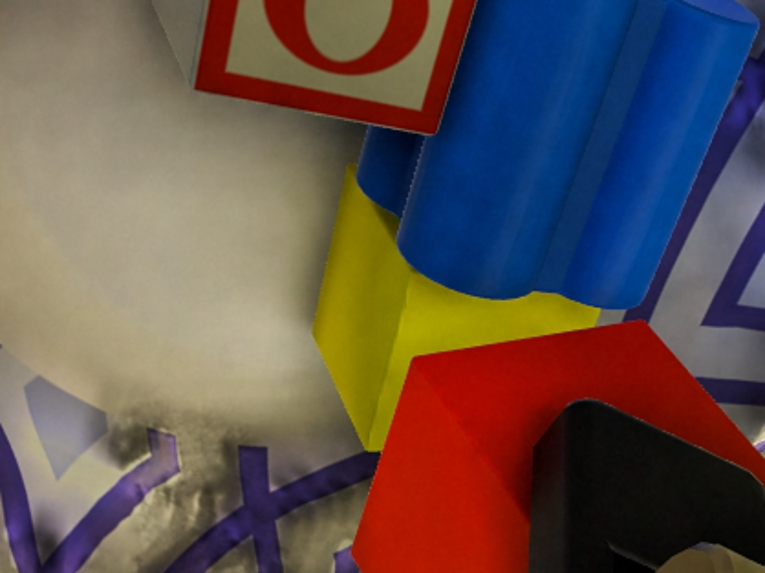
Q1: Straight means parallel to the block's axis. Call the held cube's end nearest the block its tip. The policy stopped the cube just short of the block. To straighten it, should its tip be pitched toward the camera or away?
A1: Its tip should be pitched away from the camera.
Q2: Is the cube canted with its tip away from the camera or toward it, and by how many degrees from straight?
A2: Tip toward the camera, 13°
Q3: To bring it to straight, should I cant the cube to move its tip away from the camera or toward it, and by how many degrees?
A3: Tip away from the camera, 13°
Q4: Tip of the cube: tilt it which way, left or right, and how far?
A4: 4° to the right
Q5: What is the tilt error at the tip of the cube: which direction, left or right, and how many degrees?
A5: Left, 4°
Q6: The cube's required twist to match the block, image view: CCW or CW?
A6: CW
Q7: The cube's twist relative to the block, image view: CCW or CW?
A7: CCW
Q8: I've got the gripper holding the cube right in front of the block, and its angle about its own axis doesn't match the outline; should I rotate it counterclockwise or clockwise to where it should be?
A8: Rotate it 3° clockwise.
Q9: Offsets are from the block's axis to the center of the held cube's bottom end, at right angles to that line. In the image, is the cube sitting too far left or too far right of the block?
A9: Left
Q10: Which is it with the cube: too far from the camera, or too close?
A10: Too close to the camera, 17.4 mm.
